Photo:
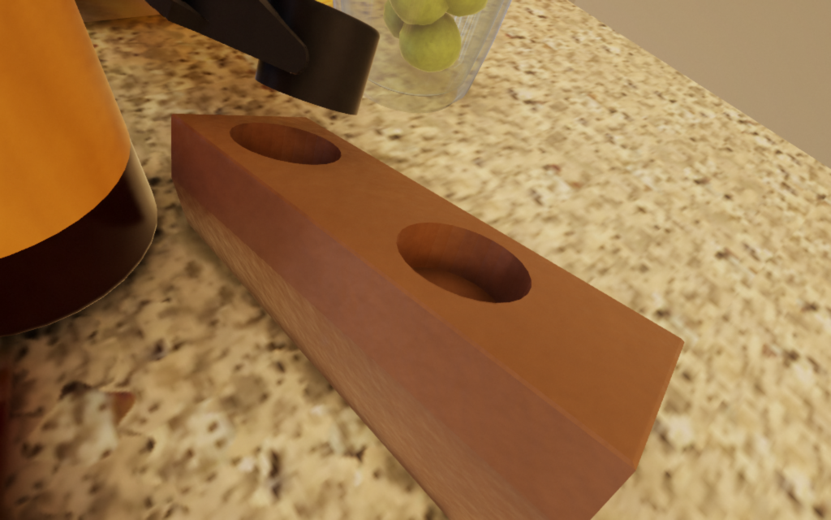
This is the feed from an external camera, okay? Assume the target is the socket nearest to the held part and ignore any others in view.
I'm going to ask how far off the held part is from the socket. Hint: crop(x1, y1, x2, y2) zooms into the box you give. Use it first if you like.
crop(150, 0, 400, 250)
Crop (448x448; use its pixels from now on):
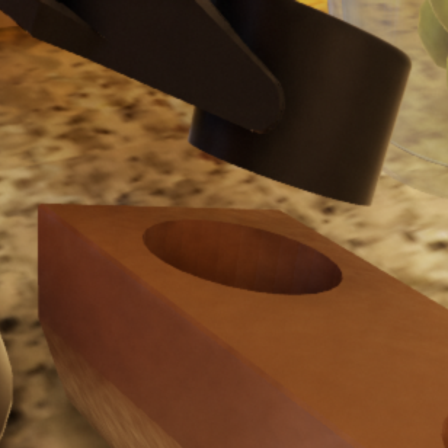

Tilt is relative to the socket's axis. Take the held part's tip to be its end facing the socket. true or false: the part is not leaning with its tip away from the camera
true

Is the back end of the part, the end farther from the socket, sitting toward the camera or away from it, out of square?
Away from it

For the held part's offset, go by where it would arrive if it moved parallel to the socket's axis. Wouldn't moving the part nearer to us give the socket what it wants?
Yes

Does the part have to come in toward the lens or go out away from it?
in
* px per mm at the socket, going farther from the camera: 1.9
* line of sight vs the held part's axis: 84.7°
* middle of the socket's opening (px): (247, 254)
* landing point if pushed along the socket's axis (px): (271, 253)
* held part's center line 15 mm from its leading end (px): (306, 79)
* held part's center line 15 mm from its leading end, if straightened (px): (298, 77)
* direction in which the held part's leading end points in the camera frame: [-0.34, 0.87, 0.35]
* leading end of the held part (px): (283, 173)
